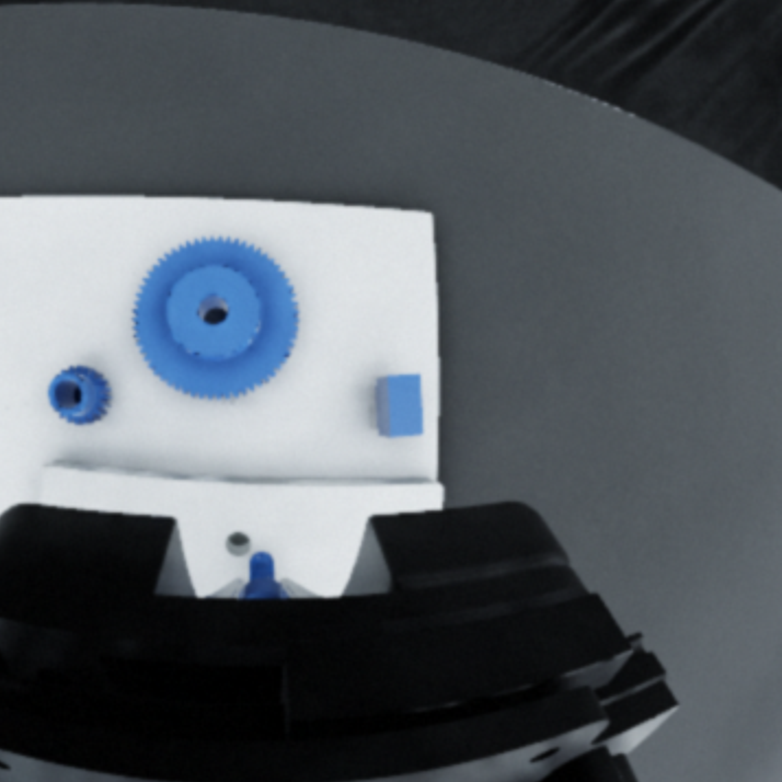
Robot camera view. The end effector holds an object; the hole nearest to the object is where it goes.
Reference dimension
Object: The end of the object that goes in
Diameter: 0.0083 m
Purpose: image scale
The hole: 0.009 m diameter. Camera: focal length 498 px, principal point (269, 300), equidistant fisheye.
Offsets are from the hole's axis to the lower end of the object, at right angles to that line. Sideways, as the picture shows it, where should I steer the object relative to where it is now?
Further left
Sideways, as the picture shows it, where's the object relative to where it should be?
Too far right
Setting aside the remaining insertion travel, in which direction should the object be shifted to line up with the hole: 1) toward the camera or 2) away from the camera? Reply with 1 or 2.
1
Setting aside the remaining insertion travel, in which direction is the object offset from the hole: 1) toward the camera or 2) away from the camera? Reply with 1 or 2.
2
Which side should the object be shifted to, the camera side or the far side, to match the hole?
The camera side, 5.5 mm.
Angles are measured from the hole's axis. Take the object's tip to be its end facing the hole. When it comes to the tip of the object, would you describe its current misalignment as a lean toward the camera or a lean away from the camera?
Toward
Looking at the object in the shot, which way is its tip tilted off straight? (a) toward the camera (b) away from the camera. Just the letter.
a
